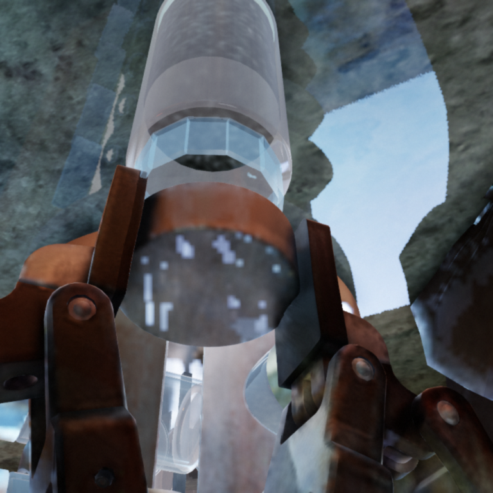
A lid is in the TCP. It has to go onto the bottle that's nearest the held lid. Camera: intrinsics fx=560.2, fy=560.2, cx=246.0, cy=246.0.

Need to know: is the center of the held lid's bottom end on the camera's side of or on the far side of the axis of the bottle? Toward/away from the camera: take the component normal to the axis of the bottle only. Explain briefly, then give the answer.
Leading end at (208,247), bottle at (207,210)
Gap along the axis ≈ 2.7 mm
Pushed straight on, it lands at (209,239)
Its miss has a component of 28.5 px away from the camera
Scale that way ≈ 2.91 px/mm
Offset = 28.5 / 2.91 = 9.8 mm
Final answer: Far side

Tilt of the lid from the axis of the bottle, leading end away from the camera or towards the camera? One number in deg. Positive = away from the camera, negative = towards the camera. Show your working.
If it were straight, the lid would be seen about 47° from end-on
It's seen about 46° from end-on
Its back end leans 47 - 46 = 1° towards the camera, so its leading end points away from the camera
Final answer: +1

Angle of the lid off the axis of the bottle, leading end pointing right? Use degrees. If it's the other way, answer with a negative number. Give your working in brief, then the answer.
Leading end at (208,247)
10 mm back along its center line: (207,277)
If it were straight, that would be at (207,278)
The difference has a component of 0.1 px right
At about 4.25 px/mm, that's 0.1 / 4.25 = 0.0 mm
Its back end leans asin(0.0 / 10) = 0° that way
Final answer: 0
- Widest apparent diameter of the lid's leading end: 174 px
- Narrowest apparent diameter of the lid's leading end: 121 px
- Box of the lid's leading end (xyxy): [121, 179, 295, 301]
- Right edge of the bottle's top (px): (283,214)
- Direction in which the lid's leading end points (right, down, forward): [-0.02, -0.72, 0.70]
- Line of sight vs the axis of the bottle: 43 degrees
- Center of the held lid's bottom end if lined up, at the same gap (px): (207,218)
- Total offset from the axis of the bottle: 9.8 mm
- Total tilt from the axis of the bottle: 1 degree
